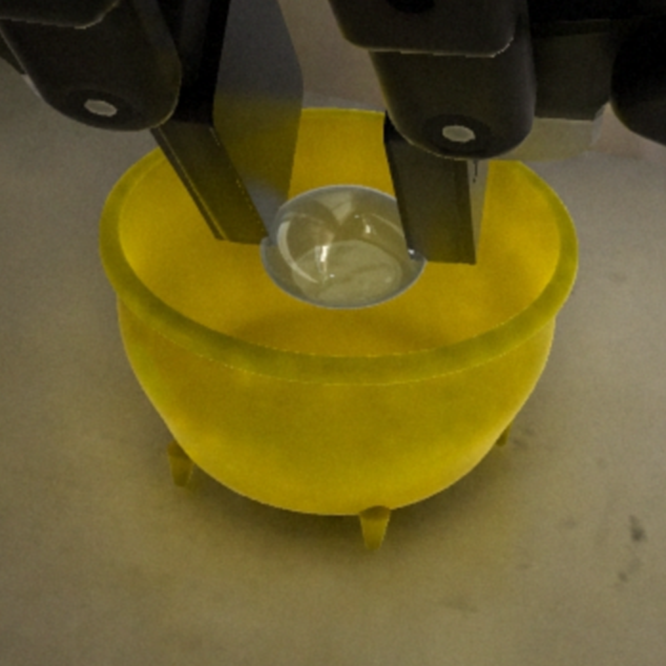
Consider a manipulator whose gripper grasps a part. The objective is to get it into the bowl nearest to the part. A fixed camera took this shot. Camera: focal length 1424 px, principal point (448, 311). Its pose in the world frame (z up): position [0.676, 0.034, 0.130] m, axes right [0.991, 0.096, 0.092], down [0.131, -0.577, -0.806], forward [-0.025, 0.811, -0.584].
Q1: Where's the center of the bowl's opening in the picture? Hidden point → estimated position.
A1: (343, 219)
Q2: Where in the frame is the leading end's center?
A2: (343, 273)
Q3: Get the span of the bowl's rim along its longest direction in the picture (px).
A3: 439
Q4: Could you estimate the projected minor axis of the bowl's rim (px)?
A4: 239
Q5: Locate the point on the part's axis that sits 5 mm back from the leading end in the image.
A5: (343, 235)
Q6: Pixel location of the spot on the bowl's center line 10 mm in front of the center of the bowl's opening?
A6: (347, 149)
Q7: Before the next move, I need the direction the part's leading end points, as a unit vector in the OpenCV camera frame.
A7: [-0.04, 0.82, 0.57]
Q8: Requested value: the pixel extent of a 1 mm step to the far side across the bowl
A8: 4.3
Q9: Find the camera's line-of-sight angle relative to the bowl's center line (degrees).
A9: 58
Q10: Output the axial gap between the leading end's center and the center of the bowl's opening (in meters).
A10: 0.003
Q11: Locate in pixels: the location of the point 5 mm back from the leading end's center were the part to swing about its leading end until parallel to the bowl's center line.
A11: (346, 236)
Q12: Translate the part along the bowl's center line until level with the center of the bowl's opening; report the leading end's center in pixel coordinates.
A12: (342, 293)
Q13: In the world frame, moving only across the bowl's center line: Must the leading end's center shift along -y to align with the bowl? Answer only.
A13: No
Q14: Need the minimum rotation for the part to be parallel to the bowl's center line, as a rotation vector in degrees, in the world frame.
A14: [1, 3, 0]
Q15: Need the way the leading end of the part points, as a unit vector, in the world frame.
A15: [0.05, -0.02, -1.00]
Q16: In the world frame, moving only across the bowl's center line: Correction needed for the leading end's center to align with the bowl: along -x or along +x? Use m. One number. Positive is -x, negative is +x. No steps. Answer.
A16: 0.002
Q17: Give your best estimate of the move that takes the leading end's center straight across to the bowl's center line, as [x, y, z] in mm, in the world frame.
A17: [-2.4, 15.6, 0.0]
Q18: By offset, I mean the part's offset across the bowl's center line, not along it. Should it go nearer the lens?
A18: No
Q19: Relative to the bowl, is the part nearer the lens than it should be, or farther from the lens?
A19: Nearer
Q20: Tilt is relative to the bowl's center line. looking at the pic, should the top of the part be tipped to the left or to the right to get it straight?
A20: right
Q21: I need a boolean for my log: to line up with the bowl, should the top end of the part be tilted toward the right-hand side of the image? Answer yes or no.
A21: yes
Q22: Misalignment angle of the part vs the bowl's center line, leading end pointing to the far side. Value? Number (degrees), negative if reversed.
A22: -1
